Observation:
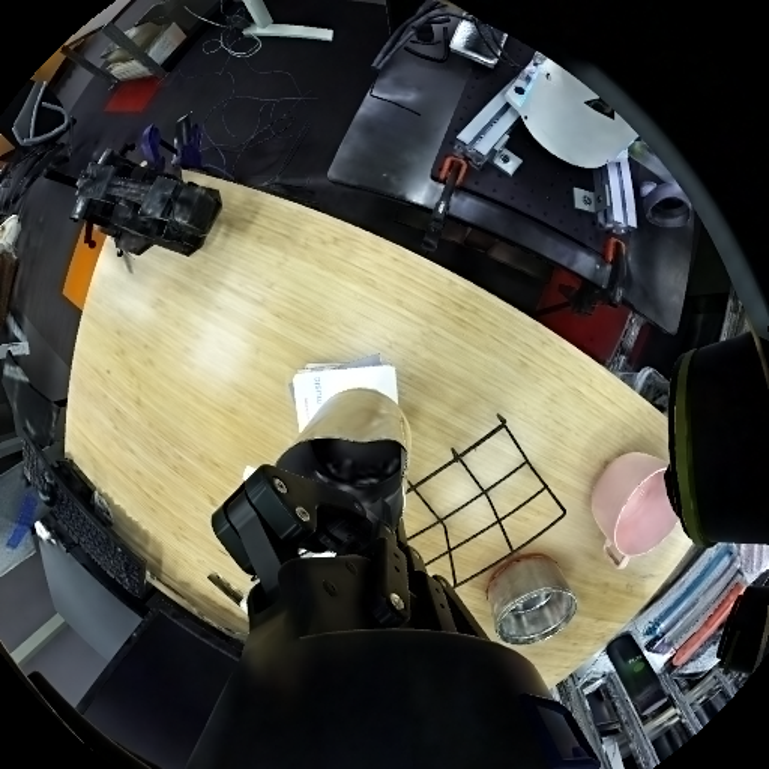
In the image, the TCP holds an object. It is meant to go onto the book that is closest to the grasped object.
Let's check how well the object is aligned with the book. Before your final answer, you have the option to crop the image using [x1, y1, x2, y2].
[240, 250, 530, 540]
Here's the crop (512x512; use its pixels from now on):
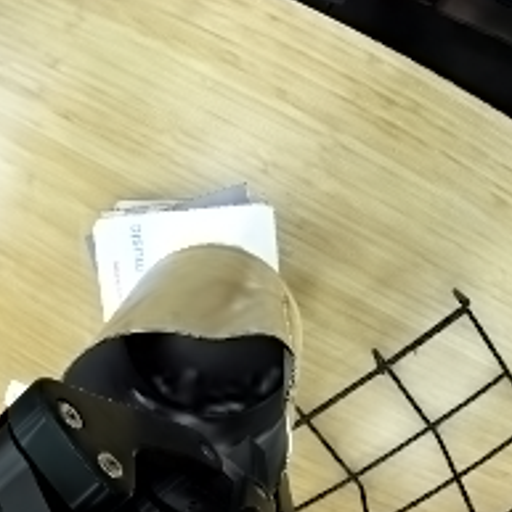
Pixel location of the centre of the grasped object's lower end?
(210,333)
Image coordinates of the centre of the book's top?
(187,292)
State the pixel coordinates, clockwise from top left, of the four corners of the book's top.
(90,218), (273,203), (286,364), (112,371)
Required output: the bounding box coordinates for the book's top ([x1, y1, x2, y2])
[90, 203, 286, 371]
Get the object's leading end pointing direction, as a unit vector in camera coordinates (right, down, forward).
[0.07, -0.17, 0.98]
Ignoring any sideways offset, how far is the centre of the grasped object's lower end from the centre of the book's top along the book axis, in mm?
Hard to tell from this far: about 55 to 87 mm. A closer look would help.
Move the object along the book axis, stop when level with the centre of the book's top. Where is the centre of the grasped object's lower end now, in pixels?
(231,290)
